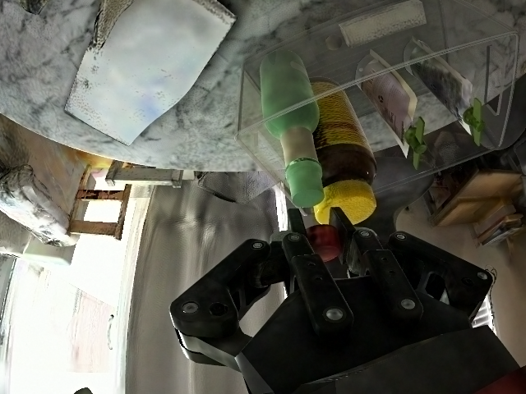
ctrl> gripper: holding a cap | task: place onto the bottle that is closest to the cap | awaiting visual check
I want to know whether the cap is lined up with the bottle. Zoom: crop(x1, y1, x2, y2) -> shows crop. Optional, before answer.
crop(260, 150, 370, 260)
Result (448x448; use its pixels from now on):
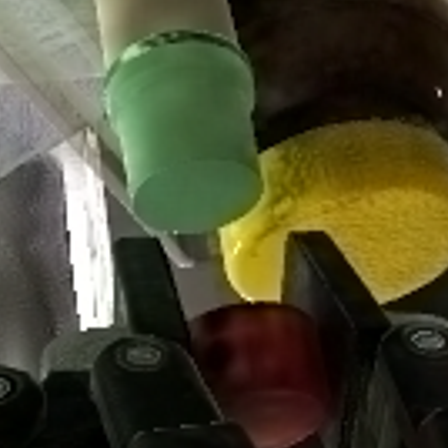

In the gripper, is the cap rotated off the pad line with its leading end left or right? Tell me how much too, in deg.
Left, 1.0°

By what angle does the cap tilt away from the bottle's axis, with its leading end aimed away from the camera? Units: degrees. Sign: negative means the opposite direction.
5.1

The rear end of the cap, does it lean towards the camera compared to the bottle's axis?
Yes
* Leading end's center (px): (238, 345)
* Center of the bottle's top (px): (198, 198)
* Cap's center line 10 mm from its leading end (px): (248, 404)
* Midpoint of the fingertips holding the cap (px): (215, 285)
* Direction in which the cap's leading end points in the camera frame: [-0.04, -0.76, 0.64]
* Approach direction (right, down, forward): [-0.05, -0.82, 0.57]
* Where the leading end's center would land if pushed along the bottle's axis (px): (212, 196)
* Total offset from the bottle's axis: 2.3 mm
